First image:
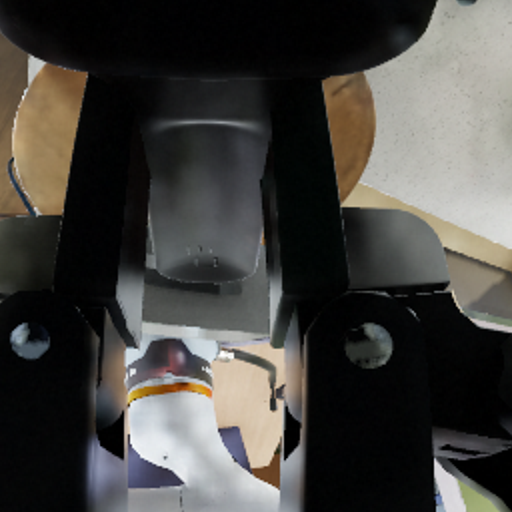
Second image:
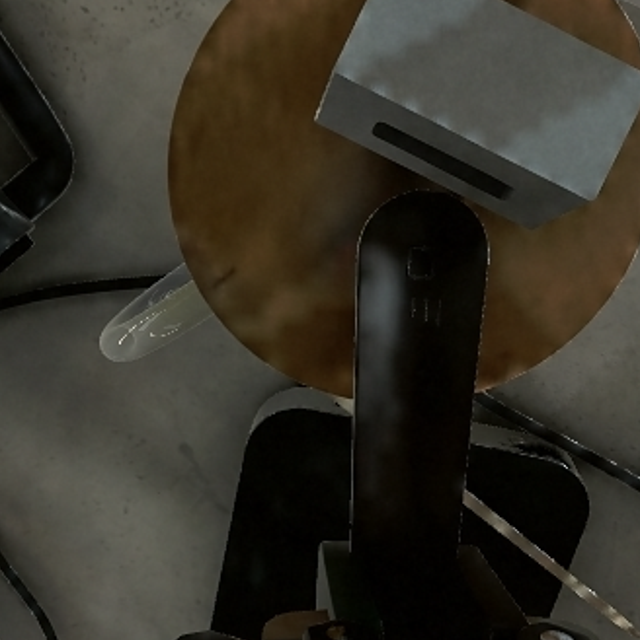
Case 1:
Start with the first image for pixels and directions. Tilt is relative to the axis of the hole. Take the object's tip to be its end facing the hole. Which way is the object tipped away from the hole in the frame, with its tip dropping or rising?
dropping

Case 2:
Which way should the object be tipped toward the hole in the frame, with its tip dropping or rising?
rising

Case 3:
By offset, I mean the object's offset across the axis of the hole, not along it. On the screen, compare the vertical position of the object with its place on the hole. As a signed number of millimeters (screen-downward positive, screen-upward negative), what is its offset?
+1.5 mm

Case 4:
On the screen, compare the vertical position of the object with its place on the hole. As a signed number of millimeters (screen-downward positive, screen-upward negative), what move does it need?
-1.5 mm

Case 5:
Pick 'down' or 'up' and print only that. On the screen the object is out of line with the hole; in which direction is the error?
down

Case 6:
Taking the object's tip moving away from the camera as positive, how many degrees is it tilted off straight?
19°

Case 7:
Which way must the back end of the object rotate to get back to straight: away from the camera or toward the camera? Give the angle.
Away from the camera, 19°
